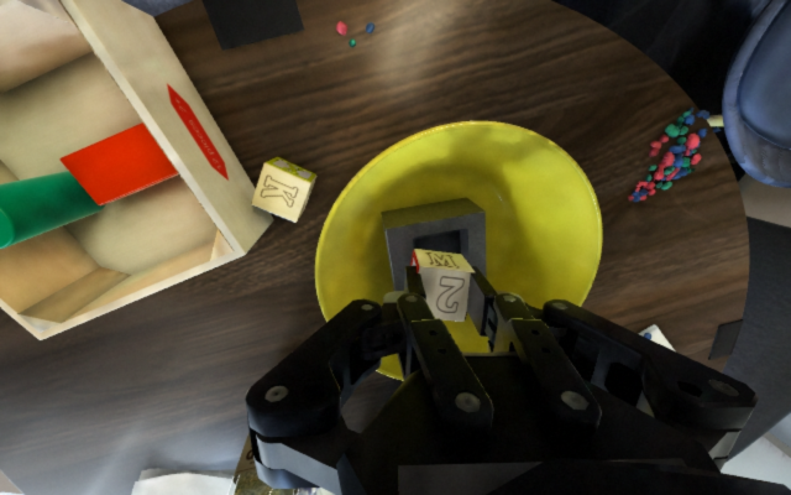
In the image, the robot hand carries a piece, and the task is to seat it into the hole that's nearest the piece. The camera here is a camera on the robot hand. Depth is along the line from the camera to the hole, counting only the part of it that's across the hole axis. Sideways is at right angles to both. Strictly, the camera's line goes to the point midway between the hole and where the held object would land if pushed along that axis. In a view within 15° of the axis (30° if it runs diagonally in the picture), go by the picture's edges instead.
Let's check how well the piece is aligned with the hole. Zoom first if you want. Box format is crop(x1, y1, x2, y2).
crop(350, 200, 520, 370)
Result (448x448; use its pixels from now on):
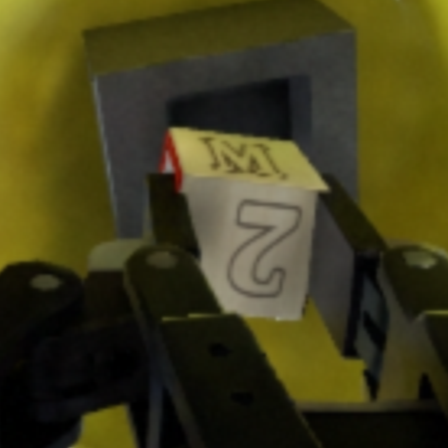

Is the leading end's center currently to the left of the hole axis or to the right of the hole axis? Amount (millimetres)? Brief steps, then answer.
Leading end at [220, 192], hole at [242, 149]
Gap along the axis ≈ 15.2 mm
Pushed straight in, it lands at [207, 164]
Its miss has a component of 38.2 px to the left
Scale that way ≈ 3.91 px/mm
Offset = 38.2 / 3.91 = 9.8 mm
Final answer: left, 9.8 mm

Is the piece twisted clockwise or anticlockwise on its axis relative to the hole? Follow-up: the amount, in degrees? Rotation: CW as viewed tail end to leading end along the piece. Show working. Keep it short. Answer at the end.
Across its leading end, its midline runs from [156, 185] to [284, 200]
Matched to the hole, that would run from [155, 202] to [285, 182]
So it's rolled about 16° clockwise
Final answer: clockwise, 16 degrees

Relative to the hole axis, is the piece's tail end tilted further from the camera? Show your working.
If it were straight, the piece would be seen about 32° from end-on
It's seen about 23° from end-on
Its tail end leans 32 - 23 = 9° nearer to the camera, so its leading end points further from the camera
Final answer: no

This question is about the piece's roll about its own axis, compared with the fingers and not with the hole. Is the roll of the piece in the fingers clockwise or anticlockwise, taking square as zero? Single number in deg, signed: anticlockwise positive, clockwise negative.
-7

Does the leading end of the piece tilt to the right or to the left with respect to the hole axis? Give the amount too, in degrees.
0 degrees
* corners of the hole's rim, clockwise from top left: [163, 98], [310, 72], [315, 196], [179, 221]
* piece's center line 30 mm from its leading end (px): [245, 246]
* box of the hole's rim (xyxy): [163, 72, 315, 221]
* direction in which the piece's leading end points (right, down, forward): [-0.04, -0.28, 0.96]
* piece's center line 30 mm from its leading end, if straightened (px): [254, 262]
